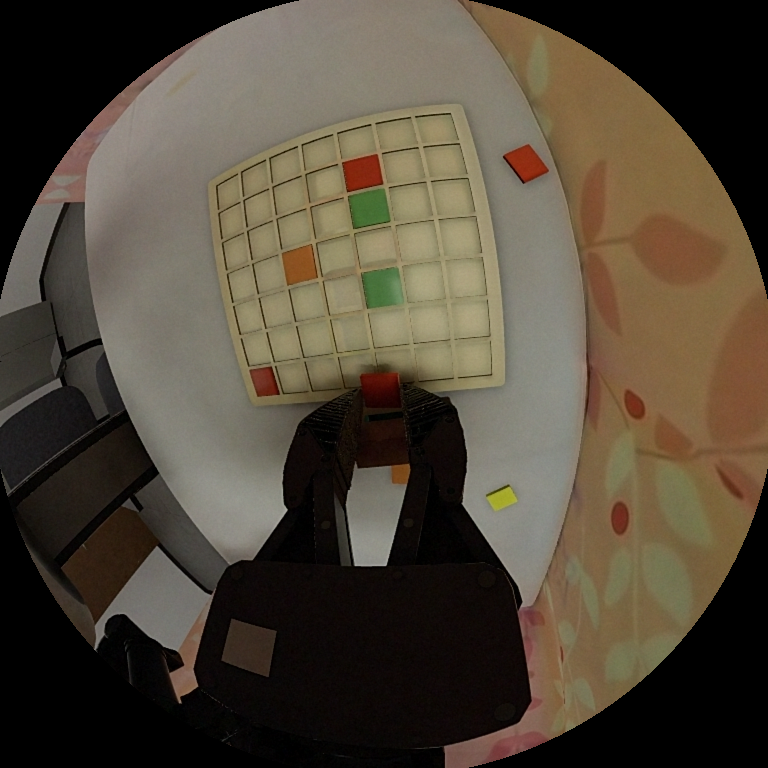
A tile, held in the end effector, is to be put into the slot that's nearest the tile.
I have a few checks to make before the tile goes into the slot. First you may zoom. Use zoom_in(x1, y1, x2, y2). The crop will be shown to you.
zoom_in(340, 350, 450, 460)
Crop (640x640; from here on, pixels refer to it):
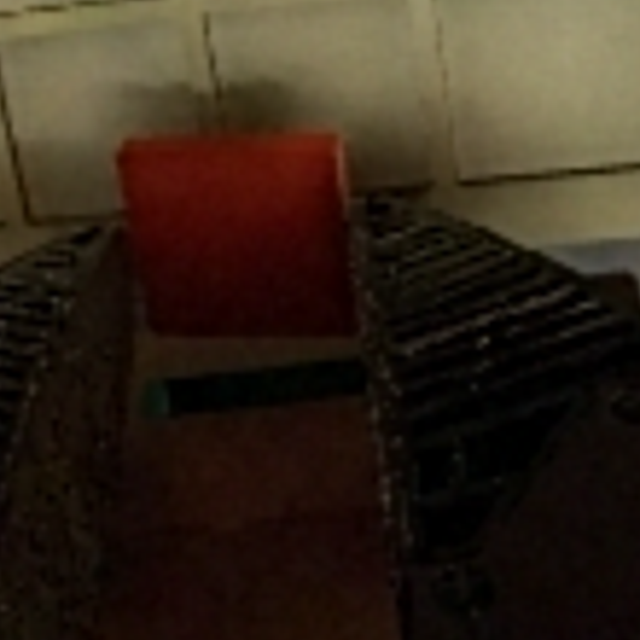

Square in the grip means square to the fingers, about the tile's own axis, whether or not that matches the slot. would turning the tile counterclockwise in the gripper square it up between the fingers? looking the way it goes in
yes

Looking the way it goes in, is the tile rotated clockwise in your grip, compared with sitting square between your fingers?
Yes

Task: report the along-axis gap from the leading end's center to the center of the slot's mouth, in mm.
7.8 mm

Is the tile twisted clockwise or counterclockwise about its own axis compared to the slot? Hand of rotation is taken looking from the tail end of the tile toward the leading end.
Clockwise

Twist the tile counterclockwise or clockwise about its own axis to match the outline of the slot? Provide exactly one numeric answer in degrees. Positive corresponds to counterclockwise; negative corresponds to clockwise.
+10

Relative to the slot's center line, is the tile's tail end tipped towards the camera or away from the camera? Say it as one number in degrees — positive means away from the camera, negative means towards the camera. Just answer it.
-10

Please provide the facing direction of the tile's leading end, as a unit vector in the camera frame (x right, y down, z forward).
[0.14, 0.85, 0.51]

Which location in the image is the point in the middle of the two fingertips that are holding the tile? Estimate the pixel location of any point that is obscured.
(239, 239)

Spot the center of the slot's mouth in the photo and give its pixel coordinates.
(287, 383)

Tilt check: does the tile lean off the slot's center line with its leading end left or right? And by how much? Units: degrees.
0°

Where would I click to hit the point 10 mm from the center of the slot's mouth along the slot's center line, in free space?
(275, 309)

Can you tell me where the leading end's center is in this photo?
(256, 326)

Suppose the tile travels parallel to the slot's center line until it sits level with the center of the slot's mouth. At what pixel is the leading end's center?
(266, 384)

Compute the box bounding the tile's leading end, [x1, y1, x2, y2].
[151, 317, 363, 336]

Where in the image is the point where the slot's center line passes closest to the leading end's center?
(278, 326)

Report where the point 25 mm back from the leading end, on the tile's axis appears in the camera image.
(226, 144)
